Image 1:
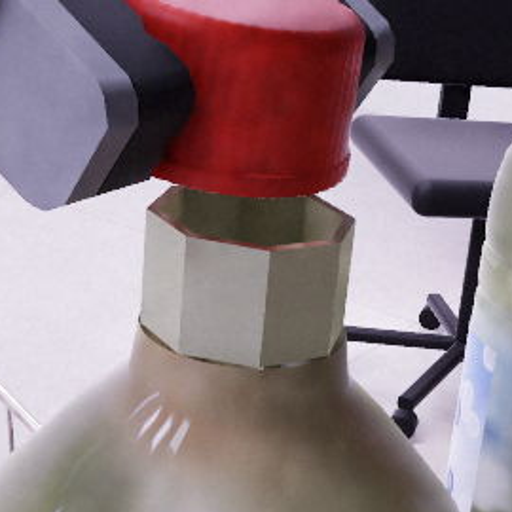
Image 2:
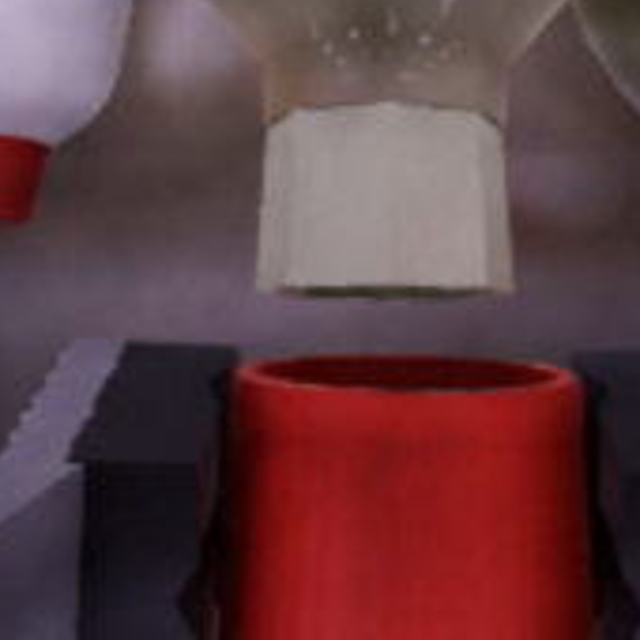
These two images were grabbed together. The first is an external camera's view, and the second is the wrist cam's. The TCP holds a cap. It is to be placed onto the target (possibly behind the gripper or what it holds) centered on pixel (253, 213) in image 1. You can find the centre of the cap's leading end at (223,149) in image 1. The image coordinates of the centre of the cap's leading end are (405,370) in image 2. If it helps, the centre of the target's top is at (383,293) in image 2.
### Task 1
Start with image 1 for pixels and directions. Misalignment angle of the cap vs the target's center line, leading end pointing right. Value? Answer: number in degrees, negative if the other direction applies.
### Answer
-3.8

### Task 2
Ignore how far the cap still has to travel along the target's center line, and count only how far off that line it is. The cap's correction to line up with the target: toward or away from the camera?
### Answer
Toward

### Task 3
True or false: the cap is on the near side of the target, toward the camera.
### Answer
False

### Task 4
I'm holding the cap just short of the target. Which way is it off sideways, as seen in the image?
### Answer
Left.

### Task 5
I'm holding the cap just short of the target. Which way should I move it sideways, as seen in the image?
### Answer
Right.

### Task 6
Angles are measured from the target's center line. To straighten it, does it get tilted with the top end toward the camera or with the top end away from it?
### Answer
Top away
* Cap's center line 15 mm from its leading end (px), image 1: (239,29)
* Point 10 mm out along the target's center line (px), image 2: (383,423)
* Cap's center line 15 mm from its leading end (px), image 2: (406,606)
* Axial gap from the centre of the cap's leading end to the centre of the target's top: 6.1 mm
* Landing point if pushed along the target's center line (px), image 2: (404,288)
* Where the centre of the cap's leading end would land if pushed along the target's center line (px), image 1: (219,196)
